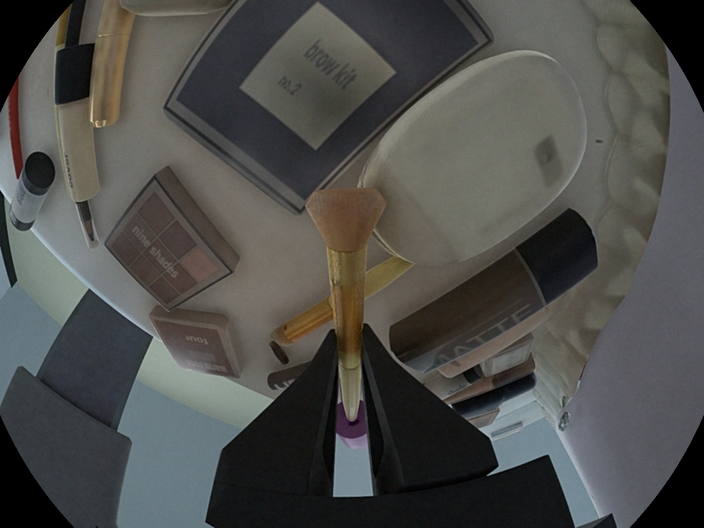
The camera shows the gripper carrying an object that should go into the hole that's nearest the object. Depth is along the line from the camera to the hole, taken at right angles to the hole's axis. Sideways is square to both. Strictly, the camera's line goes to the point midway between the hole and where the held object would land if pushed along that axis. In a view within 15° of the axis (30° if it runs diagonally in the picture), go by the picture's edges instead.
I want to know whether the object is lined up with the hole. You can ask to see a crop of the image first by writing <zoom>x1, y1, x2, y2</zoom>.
<zoom>300, 350, 400, 450</zoom>
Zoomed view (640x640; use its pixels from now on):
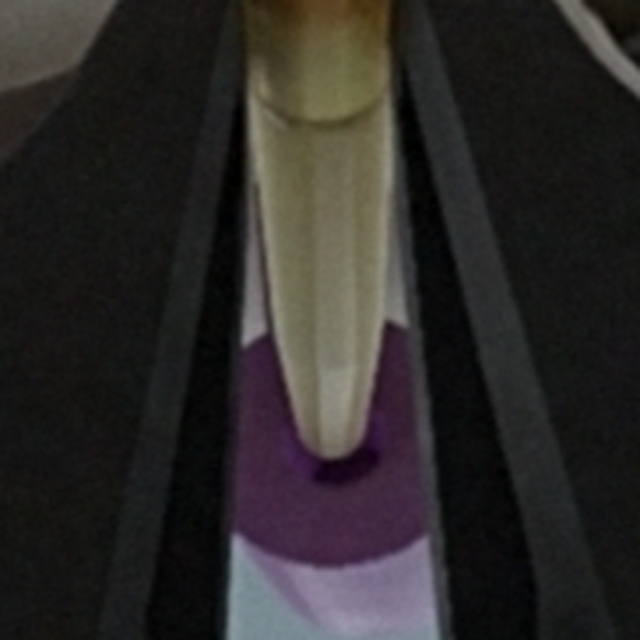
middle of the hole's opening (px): (333, 435)
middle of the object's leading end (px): (331, 432)
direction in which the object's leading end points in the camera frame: [0.03, 0.80, 0.59]
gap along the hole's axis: 1.8 mm
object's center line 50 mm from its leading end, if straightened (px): (261, 263)
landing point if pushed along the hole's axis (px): (333, 436)
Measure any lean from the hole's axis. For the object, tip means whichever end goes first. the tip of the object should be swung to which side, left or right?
right
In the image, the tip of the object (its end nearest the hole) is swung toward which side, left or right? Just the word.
left
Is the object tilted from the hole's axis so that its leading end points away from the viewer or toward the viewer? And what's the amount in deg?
0 degrees
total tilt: 6 degrees
